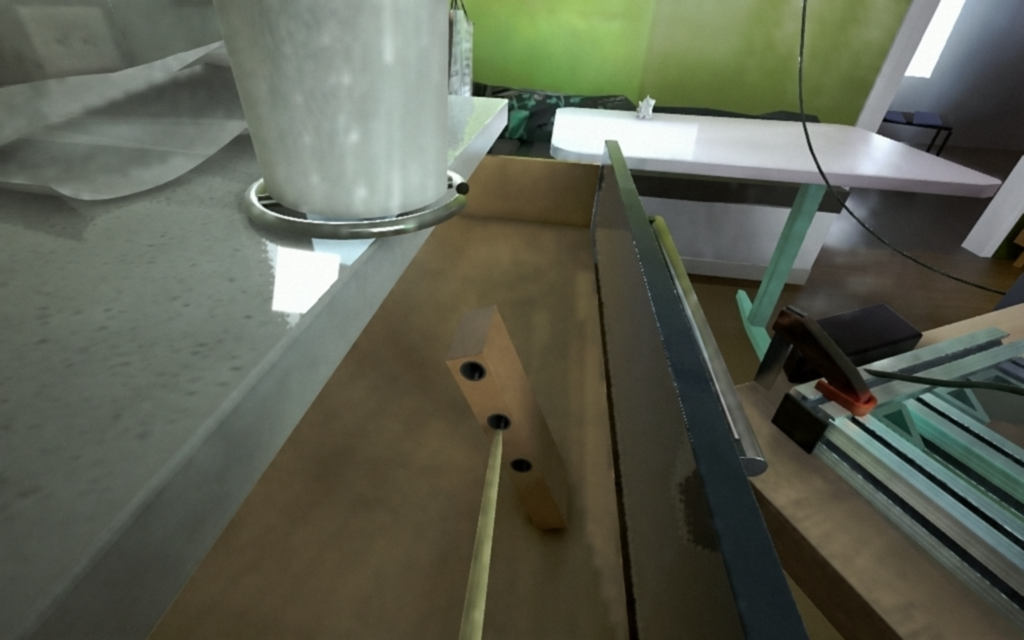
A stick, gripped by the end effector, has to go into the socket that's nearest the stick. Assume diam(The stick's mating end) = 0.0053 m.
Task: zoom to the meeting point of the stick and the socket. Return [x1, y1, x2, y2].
[440, 390, 540, 490]
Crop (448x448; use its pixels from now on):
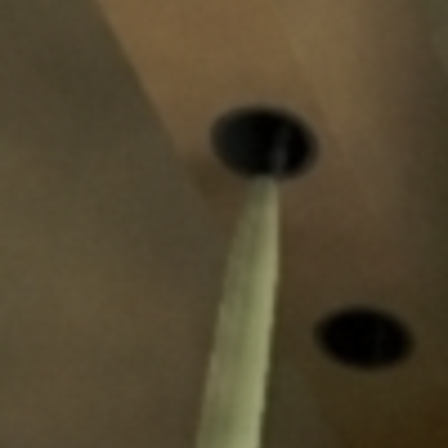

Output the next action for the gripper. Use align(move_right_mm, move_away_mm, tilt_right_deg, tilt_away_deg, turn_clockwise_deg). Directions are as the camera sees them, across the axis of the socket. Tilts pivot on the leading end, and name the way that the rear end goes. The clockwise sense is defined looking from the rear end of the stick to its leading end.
align(-0.7, -2.5, -1, 18, 0)
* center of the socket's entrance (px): (264, 144)
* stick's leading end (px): (264, 182)
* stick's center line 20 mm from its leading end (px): (250, 281)
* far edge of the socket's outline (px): (259, 174)
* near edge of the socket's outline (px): (270, 113)
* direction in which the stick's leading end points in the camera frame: [0.05, -0.29, 0.96]
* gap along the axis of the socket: 3.5 mm
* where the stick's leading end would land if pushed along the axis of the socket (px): (268, 159)
